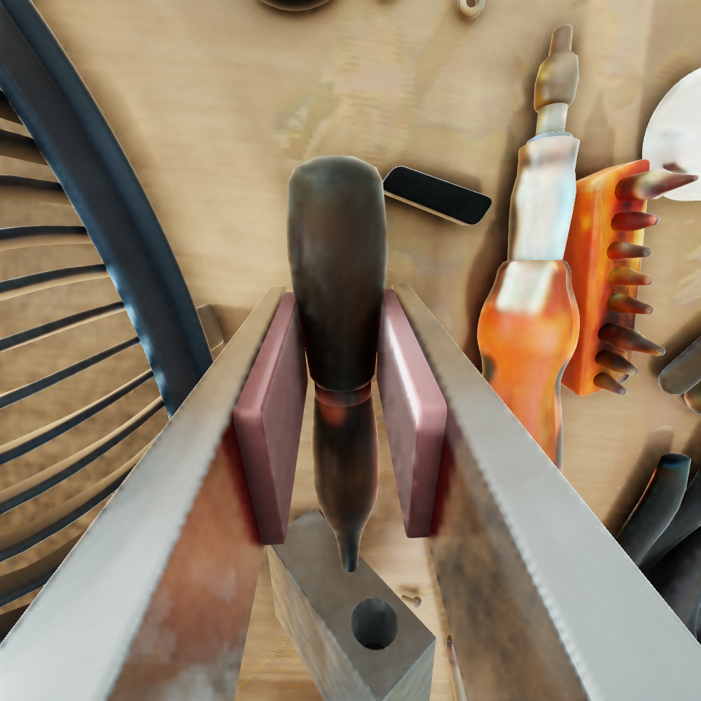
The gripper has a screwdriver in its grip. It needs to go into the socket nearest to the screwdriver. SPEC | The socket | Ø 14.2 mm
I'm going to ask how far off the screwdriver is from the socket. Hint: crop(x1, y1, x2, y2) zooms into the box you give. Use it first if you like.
crop(190, 371, 520, 701)
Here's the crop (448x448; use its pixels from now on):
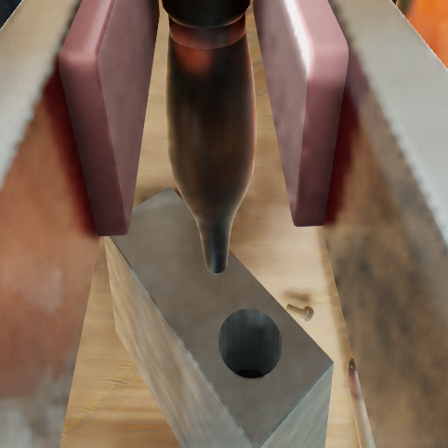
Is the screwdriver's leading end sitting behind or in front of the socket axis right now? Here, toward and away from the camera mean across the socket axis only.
Behind
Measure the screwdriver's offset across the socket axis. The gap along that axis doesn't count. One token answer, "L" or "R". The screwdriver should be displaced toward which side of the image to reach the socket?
R
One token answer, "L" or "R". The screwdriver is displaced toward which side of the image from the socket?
L
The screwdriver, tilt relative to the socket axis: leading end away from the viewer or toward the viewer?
Away
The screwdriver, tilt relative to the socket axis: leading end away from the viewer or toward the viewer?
Away
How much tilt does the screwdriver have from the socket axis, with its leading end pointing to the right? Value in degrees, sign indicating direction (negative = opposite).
1
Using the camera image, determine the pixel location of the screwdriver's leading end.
(216, 266)
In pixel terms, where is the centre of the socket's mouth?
(249, 341)
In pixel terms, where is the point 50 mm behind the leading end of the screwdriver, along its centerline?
(209, 66)
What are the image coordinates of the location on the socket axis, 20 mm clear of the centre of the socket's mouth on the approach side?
(250, 276)
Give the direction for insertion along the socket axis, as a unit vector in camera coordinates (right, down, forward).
[0.01, 0.94, 0.33]
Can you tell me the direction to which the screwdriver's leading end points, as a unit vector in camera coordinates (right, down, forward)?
[0.02, 0.93, 0.36]
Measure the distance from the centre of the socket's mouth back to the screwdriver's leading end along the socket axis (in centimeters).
1.96 cm
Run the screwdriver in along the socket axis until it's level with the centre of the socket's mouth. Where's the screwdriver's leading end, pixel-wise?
(217, 329)
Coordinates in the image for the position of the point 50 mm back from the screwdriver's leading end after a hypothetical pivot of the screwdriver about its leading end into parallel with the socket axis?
(212, 61)
